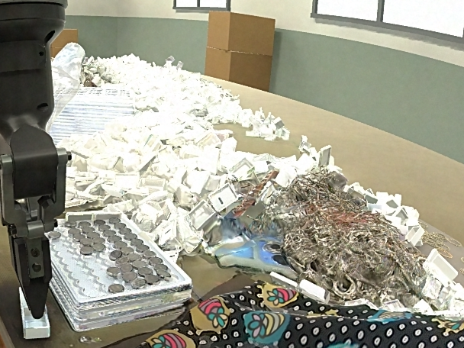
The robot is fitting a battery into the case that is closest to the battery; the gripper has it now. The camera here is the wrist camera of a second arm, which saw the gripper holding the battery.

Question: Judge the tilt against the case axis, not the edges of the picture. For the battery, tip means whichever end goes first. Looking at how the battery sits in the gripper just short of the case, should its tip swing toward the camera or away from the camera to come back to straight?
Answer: Its tip should swing 7° away from the camera.

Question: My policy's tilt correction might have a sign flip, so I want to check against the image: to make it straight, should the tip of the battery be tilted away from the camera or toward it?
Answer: The tip should be tilted away from the camera.

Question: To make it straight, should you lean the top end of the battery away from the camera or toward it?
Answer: toward

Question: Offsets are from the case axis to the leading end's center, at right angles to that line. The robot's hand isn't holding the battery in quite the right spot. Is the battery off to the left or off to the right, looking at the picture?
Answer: It's off to the right.

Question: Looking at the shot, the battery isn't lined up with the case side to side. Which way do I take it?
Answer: Left

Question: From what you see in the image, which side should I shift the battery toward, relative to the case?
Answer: The left
